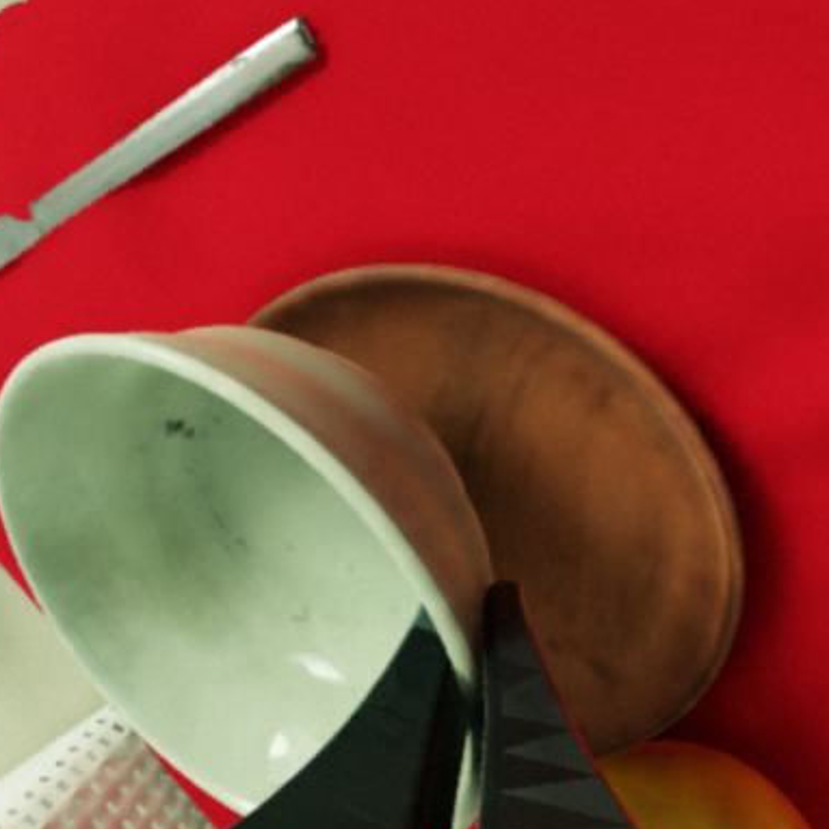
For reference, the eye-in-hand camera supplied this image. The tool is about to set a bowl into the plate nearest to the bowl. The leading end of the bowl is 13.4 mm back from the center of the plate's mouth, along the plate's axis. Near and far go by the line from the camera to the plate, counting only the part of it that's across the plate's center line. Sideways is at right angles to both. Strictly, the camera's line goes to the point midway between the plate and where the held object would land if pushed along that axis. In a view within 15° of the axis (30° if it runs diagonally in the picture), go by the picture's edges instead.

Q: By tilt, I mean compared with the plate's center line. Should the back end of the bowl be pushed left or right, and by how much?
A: Right, 4°
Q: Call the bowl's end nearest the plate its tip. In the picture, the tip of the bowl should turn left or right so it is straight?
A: left
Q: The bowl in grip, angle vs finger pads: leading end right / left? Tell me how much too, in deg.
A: 20° right
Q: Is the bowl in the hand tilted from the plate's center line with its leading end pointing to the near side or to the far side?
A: Near side
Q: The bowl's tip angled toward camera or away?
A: toward
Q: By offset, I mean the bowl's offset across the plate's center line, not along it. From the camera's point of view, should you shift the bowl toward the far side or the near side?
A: The far side
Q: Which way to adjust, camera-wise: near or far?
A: Far.
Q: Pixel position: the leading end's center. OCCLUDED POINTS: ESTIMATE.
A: (321, 488)
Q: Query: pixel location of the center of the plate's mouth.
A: (422, 540)
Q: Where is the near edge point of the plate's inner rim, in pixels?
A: (580, 334)
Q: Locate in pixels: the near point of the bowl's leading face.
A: (384, 378)
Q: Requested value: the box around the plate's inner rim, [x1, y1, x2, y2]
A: [196, 282, 726, 760]
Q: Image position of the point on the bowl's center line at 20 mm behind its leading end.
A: (276, 535)
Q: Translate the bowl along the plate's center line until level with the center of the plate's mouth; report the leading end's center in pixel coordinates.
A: (342, 463)
